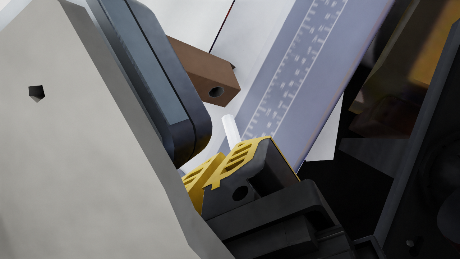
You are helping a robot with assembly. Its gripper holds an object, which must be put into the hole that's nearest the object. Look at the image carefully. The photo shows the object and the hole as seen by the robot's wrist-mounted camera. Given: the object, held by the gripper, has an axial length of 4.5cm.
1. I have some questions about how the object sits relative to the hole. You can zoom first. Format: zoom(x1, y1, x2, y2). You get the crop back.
zoom(180, 50, 290, 160)
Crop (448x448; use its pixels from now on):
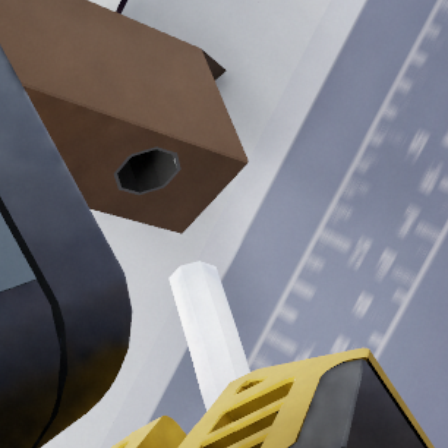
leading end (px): [194, 278]
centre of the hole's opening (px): [147, 171]
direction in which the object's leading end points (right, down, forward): [-0.20, -0.78, 0.60]
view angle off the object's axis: 51 deg
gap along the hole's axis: 29.1 mm
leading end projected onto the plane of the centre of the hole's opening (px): [148, 151]
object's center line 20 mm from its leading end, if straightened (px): [229, 379]
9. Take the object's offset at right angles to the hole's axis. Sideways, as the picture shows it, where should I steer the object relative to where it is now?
Further left
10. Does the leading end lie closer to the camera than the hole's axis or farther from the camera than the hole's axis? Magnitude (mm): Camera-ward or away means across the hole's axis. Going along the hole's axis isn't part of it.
closer, 5.1 mm
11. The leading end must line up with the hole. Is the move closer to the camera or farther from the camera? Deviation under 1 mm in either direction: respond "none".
farther
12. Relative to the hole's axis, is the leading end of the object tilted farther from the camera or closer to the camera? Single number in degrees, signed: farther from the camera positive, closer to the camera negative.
5
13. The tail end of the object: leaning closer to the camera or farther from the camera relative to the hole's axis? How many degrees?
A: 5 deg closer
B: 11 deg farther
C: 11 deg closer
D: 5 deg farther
A
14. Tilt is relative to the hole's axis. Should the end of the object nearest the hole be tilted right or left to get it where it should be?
left
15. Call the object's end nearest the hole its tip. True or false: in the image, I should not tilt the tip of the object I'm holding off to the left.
False
